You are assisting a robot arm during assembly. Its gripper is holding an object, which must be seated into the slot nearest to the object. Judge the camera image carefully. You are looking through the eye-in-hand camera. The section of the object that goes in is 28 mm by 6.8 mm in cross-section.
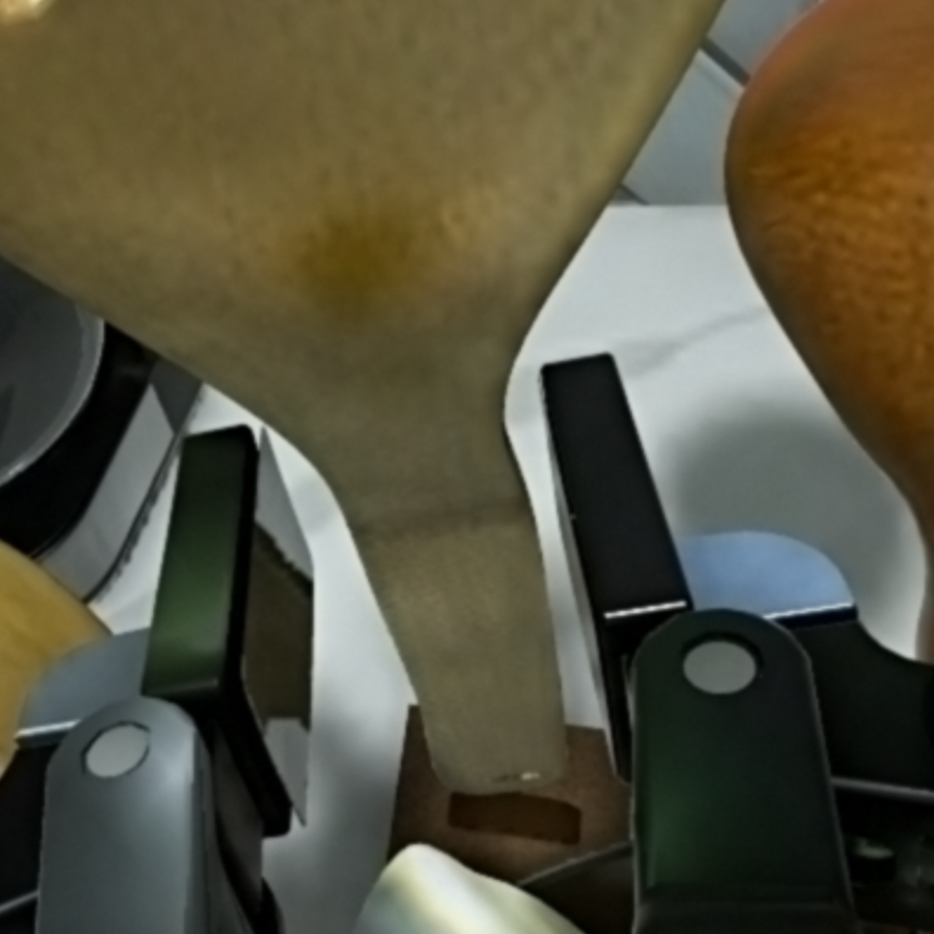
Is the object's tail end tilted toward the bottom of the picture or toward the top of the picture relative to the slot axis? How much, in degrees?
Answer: down, 5 deg

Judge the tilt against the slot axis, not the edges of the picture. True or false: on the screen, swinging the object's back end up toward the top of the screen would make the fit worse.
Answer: False

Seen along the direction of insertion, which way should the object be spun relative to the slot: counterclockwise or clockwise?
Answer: It should be spun clockwise.

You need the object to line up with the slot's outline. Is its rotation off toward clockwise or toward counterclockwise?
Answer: It's off toward counterclockwise.

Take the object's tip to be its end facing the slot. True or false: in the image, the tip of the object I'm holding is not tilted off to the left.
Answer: True

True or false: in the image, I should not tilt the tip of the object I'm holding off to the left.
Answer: False

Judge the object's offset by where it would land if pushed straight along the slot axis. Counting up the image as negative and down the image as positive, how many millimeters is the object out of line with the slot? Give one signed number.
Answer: -4.5 mm

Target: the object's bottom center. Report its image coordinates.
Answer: (509, 779)

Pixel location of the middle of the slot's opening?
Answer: (514, 814)

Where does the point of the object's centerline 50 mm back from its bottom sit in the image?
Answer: (493, 732)

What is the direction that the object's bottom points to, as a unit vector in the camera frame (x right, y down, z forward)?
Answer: [0.20, 0.40, 0.90]

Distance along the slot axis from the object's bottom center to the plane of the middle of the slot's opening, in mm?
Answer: Hard to tell from nearly end-on: roughly 0 to 28 mm. A look from the side would settle it.

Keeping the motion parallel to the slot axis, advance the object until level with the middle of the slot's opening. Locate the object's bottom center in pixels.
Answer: (508, 795)

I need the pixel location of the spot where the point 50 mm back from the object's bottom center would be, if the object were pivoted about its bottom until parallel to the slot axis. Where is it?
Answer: (514, 709)
